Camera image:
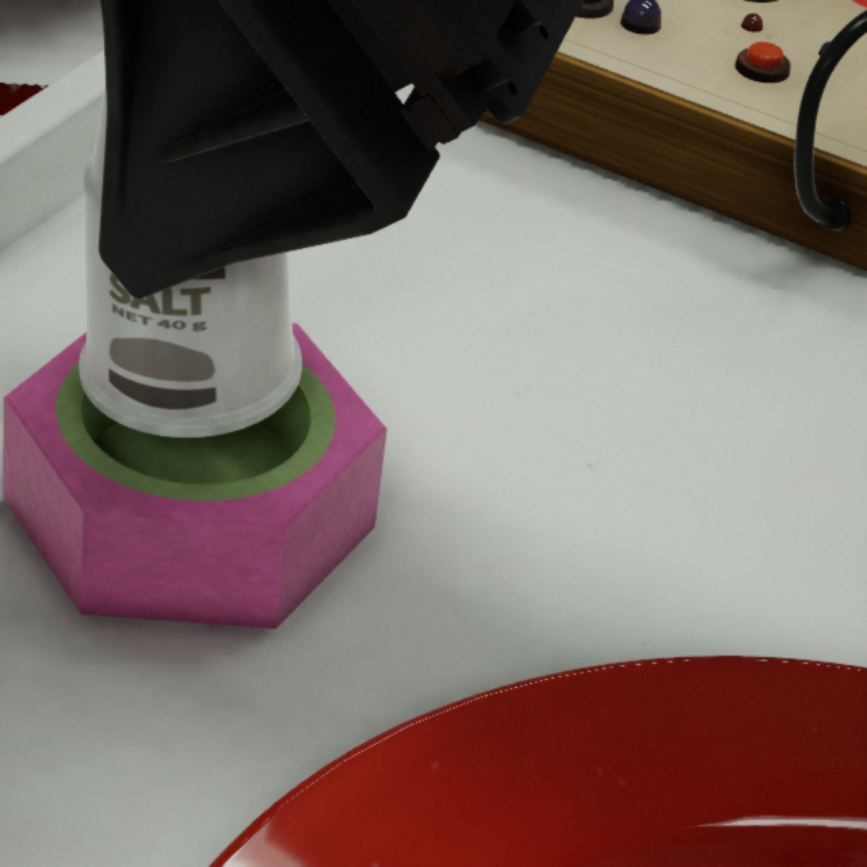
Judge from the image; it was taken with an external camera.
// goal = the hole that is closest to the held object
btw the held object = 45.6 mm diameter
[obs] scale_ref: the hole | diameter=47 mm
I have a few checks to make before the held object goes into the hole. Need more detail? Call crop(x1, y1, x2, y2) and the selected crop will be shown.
crop(0, 120, 450, 570)
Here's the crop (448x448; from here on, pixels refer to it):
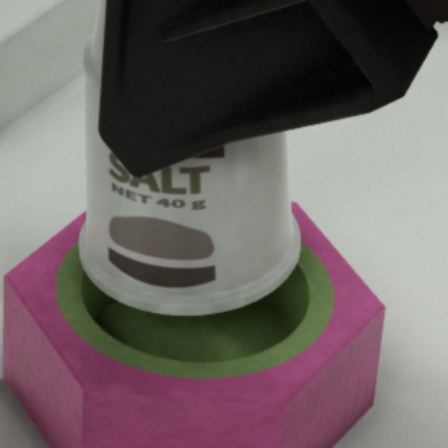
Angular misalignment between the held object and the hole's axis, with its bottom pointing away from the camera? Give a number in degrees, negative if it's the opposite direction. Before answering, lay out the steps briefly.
If it were straight, the held object would be seen about 53° from end-on
It's seen about 52° from end-on
Its upper end leans 53 - 52 = 1° nearer to the camera, so its bottom points further from the camera
Answer: +1
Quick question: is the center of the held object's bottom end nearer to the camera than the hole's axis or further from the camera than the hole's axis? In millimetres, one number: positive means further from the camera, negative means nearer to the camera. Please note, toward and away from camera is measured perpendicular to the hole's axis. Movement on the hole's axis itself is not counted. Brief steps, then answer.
Bottom at (190, 247), hole at (195, 289)
Gap along the axis ≈ 4.1 mm
Pushed straight in, it lands at (189, 263)
Its miss has a component of 25.1 px further from the camera
Scale that way ≈ 2.96 px/mm
Offset = 25.1 / 2.96 = 8.5 mm
Answer: +8.5
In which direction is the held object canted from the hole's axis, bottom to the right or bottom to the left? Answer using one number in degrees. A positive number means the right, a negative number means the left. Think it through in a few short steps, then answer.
Bottom at (190, 247)
20 mm back along its center line: (187, 169)
If it were straight, that would be at (195, 169)
The difference has a component of 7.9 px to the left
At about 4.97 px/mm, that's 7.9 / 4.97 = 1.6 mm
Its upper end leans asin(1.6 / 20) = 5° that way, so its bottom points to the right
Answer: +5
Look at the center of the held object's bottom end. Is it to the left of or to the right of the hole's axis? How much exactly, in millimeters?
1.7 mm left
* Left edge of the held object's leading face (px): (79, 247)
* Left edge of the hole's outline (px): (80, 281)
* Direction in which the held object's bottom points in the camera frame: [-0.03, 0.78, 0.63]
